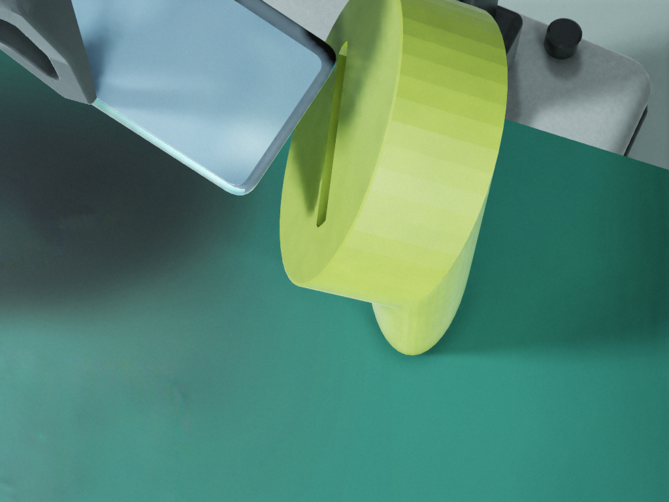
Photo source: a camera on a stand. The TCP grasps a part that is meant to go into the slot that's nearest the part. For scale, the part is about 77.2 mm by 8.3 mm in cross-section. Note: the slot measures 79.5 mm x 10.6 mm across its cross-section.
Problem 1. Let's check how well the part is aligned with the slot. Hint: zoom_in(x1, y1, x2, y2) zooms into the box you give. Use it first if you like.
zoom_in(0, 0, 390, 390)
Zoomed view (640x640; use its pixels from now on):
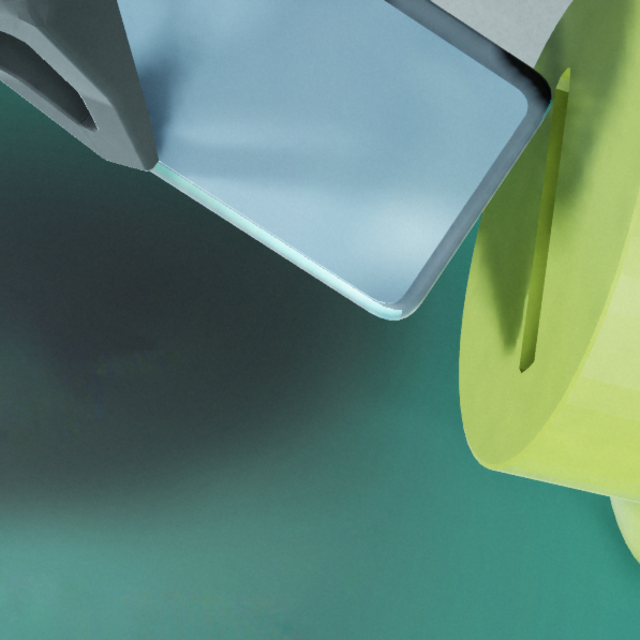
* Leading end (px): (485, 206)
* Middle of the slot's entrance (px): (545, 215)
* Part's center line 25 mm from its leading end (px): (396, 148)
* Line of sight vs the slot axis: 74°
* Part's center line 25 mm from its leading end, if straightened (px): (385, 178)
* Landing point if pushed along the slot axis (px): (543, 222)
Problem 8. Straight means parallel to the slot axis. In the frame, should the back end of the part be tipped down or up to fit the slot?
down
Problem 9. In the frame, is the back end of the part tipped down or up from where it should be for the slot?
up
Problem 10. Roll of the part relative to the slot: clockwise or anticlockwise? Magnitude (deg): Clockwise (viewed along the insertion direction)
1° anticlockwise
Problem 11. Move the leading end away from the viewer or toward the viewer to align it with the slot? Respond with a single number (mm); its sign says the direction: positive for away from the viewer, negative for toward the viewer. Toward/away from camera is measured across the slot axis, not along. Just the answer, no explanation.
-0.5
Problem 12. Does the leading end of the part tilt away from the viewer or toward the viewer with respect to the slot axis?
Toward
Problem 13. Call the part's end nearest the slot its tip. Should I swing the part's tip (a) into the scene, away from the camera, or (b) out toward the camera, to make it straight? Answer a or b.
a
